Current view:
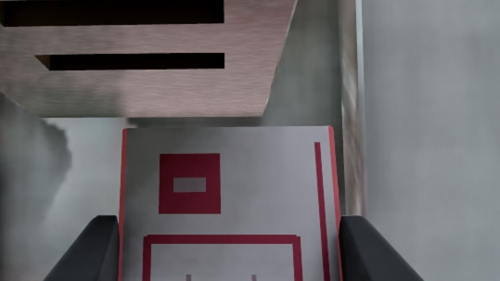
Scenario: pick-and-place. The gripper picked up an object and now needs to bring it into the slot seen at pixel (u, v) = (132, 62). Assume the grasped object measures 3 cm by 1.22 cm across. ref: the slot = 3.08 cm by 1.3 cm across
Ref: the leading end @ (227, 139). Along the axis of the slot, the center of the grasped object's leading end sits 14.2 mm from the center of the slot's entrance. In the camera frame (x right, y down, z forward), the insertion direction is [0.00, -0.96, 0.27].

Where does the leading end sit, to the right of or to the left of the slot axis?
right

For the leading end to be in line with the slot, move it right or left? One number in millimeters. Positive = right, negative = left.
-15

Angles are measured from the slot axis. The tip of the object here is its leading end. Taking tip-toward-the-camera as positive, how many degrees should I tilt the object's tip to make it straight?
12 degrees

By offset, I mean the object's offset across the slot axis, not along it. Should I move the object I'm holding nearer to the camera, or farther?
I should move it farther.

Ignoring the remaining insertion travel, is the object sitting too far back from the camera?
No.

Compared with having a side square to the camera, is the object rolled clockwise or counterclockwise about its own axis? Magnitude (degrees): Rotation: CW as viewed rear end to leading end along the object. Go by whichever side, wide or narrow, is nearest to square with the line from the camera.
0°
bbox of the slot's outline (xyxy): [32, 52, 224, 70]
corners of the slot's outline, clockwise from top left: (32, 54), (224, 52), (224, 68), (49, 70)
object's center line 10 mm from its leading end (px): (228, 206)
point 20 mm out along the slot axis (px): (130, 183)
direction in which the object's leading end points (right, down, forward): [0.02, -0.89, 0.46]
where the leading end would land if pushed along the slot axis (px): (225, 47)
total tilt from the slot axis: 12°
